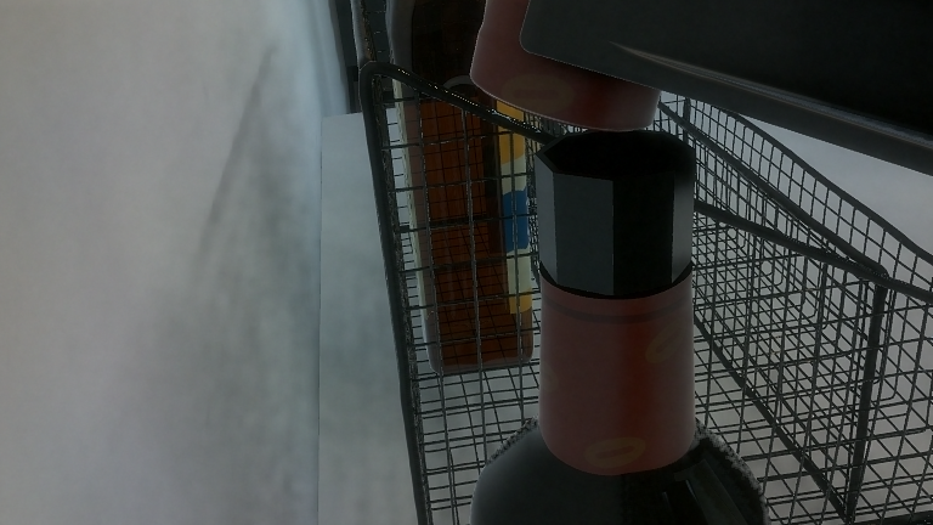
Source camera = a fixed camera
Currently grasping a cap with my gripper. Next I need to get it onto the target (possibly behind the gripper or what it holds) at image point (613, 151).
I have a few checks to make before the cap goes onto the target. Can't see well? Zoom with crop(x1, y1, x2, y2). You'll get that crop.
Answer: crop(290, 0, 710, 420)
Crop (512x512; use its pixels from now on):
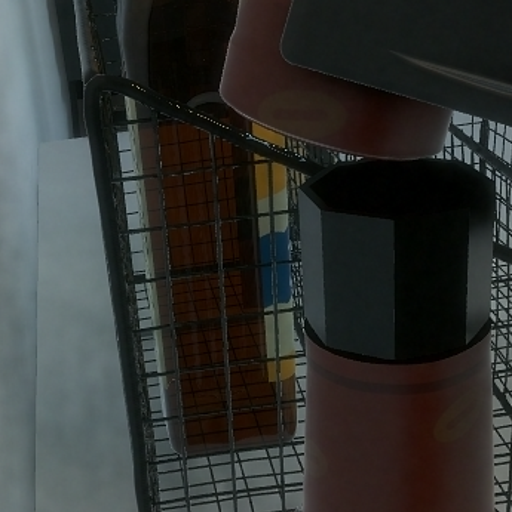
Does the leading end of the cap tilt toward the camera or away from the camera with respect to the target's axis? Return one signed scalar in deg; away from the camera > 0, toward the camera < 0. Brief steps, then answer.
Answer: If it were straight, the cap would be seen about 74° from end-on
It's seen about 77° from end-on
Its back end leans 77 - 74 = 3° away from the camera, so its leading end points toward the camera
Answer: -3
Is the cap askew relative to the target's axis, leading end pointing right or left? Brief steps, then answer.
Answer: Leading end at (327, 127)
10 mm back along its center line: (347, 56)
If it were straight, that would be at (324, 55)
The difference has a component of 23.1 px right
At about 7.48 px/mm, that's 23.1 / 7.48 = 3.1 mm
Its back end leans asin(3.1 / 10) = 18° that way, so its leading end points left
Answer: left
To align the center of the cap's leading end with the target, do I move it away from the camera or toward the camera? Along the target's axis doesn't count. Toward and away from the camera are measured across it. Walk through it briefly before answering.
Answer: Leading end at (327, 127), target at (395, 184)
Gap along the axis ≈ 8.0 mm
Pushed straight on, it lands at (329, 181)
Its miss has a component of 5.1 px away from the camera
Scale that way ≈ 2.36 px/mm
Offset = 5.1 / 2.36 = 2.2 mm
Answer: toward
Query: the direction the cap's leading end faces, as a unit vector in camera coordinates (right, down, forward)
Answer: [-0.23, 0.88, 0.41]
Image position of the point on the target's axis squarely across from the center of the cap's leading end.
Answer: (394, 128)
